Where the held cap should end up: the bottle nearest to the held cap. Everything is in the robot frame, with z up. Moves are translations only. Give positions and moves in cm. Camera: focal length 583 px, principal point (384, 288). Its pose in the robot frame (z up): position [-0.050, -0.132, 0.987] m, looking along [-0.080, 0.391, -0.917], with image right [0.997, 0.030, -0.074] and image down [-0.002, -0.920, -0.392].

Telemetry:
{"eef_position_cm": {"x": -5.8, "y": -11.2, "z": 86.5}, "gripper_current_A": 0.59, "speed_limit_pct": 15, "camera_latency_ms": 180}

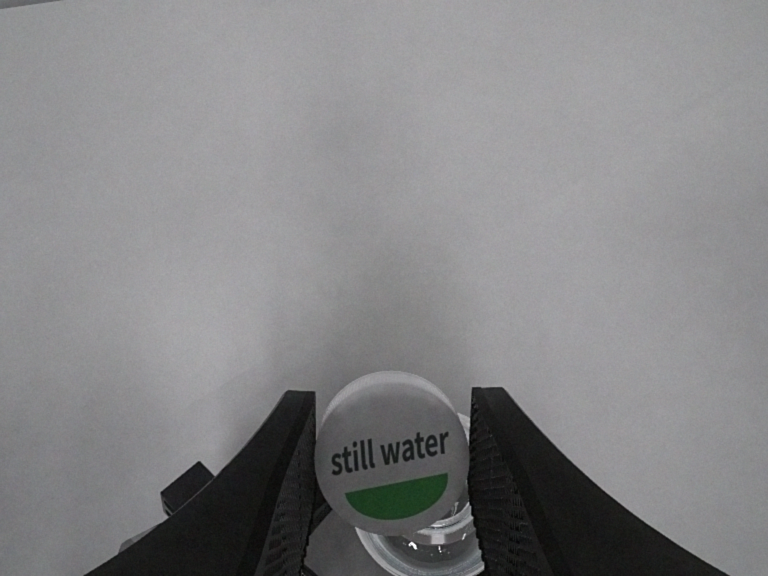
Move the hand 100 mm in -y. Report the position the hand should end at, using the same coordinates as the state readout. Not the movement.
{"x": -5.8, "y": -21.2, "z": 86.5}
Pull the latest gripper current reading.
0.59 A
